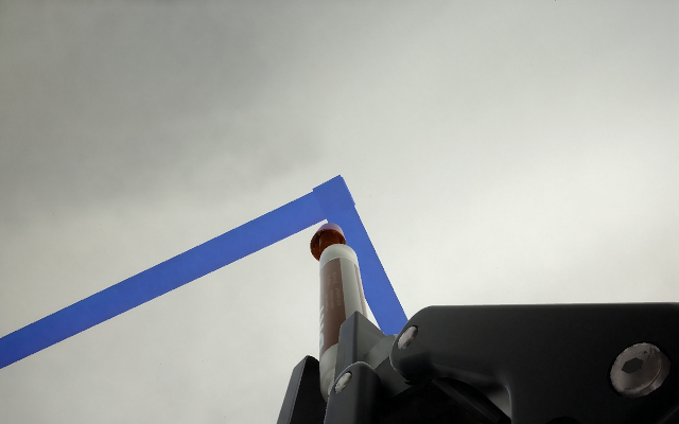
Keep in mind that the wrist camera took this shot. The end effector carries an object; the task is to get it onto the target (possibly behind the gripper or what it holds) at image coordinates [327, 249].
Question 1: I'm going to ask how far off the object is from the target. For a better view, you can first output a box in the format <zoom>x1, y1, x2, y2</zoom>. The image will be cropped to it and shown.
<zoom>260, 200, 370, 310</zoom>
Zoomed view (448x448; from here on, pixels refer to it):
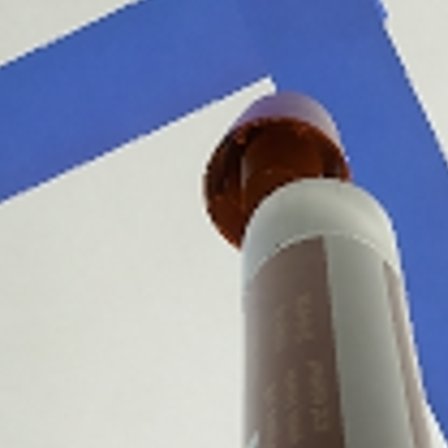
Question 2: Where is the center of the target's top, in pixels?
(275, 201)
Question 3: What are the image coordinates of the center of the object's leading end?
(319, 248)
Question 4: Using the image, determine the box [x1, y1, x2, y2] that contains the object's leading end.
[243, 176, 395, 318]
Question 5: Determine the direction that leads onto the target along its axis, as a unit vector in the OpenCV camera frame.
[0.03, -0.21, 0.98]
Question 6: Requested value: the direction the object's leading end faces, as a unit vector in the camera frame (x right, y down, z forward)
[-0.04, -0.29, 0.96]
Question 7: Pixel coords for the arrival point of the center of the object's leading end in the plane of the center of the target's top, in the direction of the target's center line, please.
(323, 204)
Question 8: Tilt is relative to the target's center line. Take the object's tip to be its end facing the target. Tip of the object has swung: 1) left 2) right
1
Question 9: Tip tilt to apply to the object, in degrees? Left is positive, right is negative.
-4°
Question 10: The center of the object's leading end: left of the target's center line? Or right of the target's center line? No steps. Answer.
Right
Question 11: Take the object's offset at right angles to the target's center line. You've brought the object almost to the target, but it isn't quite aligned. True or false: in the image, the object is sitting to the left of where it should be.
False
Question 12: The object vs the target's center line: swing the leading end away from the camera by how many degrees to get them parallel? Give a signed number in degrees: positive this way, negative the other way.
4
